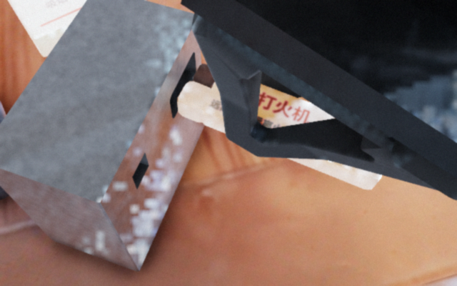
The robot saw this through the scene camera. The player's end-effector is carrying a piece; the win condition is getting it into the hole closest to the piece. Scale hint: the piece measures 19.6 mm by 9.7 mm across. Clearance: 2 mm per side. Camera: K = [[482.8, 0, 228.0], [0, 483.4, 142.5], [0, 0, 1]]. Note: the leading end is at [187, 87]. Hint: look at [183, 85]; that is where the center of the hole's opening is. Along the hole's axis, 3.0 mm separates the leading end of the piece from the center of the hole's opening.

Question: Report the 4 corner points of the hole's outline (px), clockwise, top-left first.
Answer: [194, 49], [196, 72], [172, 120], [169, 99]
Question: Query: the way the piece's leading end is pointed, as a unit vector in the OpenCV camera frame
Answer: [-0.92, -0.37, 0.14]
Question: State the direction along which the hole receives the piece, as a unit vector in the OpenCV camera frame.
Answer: [-0.94, -0.29, 0.16]
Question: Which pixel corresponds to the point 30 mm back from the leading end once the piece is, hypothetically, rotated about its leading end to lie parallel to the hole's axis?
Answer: [267, 110]
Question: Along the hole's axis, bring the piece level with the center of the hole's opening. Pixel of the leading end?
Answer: [179, 84]
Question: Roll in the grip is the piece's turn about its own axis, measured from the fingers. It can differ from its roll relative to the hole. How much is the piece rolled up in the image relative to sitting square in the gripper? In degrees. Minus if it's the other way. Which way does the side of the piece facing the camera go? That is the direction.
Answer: -1
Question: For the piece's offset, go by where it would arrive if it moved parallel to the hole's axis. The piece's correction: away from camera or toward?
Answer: Away from the camera.
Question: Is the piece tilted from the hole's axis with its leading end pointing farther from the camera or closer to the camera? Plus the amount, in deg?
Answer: closer, 1°
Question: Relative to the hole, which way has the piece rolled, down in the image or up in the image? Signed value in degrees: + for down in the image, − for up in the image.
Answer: 1
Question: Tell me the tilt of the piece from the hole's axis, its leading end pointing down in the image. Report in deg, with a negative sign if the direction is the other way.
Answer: -5
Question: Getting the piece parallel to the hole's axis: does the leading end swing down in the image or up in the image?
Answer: down
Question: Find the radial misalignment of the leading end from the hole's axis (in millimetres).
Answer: 5.7 mm
